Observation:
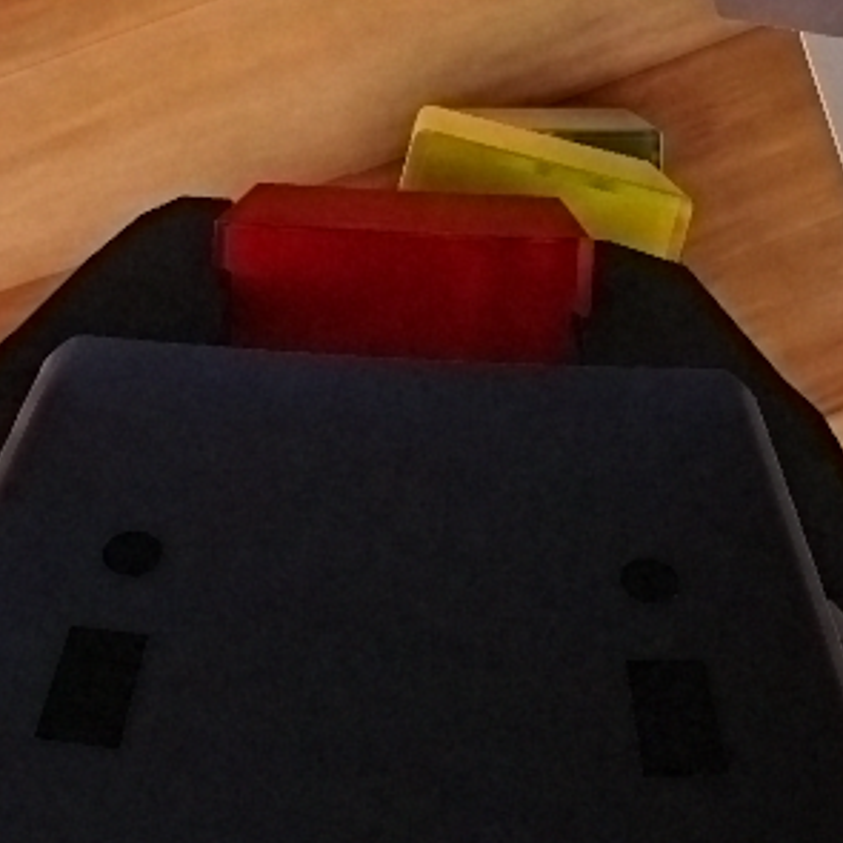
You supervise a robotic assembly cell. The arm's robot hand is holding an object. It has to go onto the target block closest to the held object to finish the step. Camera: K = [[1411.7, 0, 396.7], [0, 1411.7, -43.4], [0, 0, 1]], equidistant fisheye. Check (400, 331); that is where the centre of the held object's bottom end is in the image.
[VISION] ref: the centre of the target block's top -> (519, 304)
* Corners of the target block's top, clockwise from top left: (416, 126), (699, 199), (617, 469), (341, 402)
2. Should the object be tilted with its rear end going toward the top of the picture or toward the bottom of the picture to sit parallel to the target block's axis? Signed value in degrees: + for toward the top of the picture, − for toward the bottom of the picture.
-2
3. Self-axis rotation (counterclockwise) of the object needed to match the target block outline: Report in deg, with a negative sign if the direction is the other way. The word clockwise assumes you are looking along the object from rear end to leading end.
-12
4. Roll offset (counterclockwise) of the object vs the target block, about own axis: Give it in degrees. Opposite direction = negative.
12
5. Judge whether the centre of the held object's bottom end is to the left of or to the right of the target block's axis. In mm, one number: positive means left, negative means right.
12
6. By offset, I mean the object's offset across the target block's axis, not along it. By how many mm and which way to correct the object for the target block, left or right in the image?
12 mm right
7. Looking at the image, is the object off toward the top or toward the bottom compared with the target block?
It's off toward the bottom of the image.
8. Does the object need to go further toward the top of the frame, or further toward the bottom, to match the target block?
Further toward the top
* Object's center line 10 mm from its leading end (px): (399, 355)
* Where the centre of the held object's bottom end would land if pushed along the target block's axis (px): (402, 322)
